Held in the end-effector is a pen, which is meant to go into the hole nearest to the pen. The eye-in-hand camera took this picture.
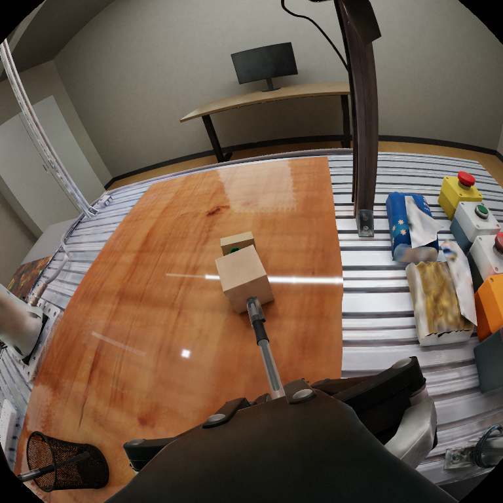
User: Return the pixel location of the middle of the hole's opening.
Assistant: [235, 252]
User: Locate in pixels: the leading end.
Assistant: [252, 299]
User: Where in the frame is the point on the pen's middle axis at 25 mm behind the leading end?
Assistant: [256, 313]
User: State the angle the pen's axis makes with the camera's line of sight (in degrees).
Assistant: 38
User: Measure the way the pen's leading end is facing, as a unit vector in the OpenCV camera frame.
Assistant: [-0.16, -0.41, 0.90]
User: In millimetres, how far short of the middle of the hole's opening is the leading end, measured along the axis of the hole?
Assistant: Unclear from this far: probably 97 to 134 mm. A closer look would help.
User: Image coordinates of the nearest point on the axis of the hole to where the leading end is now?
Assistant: [244, 296]
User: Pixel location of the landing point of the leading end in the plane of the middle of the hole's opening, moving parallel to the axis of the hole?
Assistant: [241, 255]
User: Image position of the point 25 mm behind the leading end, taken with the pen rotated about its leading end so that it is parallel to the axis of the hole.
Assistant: [255, 313]
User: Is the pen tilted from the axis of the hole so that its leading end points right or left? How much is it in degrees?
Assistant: 1 degree left
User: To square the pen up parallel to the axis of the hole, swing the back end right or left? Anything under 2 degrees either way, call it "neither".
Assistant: neither
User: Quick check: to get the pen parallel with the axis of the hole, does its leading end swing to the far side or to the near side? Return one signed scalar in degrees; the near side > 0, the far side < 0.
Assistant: 0
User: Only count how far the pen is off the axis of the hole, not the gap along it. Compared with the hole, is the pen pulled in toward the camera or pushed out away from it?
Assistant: Pushed out
